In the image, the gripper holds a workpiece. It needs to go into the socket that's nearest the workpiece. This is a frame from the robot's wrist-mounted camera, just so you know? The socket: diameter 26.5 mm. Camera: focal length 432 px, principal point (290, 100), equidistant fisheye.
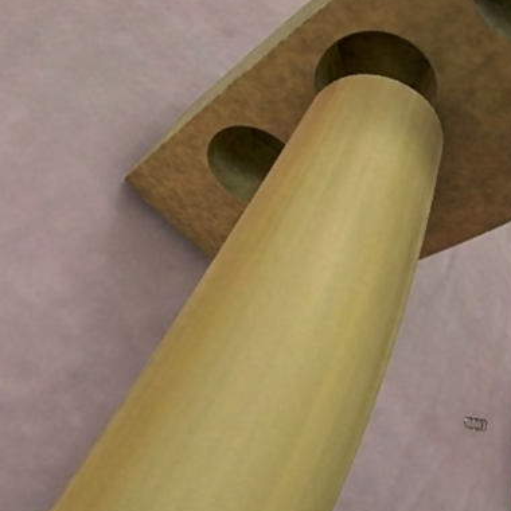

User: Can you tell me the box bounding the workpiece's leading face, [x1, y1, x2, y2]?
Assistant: [311, 71, 443, 181]

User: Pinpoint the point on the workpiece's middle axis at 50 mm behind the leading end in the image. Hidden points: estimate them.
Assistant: (260, 392)

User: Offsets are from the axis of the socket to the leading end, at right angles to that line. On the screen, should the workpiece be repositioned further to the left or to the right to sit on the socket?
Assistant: It should be repositioned further to the left.

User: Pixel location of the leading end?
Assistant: (375, 131)

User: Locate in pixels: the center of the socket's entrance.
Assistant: (374, 89)

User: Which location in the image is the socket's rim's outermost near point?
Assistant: (387, 32)

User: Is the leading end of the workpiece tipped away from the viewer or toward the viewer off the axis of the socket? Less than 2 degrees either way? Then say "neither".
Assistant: Toward

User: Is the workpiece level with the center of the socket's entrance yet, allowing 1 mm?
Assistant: No

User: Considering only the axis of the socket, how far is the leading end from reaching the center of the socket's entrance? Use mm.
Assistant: 14 mm

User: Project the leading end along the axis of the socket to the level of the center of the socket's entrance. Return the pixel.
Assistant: (384, 94)

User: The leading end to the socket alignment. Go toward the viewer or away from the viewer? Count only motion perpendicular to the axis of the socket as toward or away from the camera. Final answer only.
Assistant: Toward

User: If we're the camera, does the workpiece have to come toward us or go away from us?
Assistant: toward us

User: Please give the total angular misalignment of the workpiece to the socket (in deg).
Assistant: 8 degrees
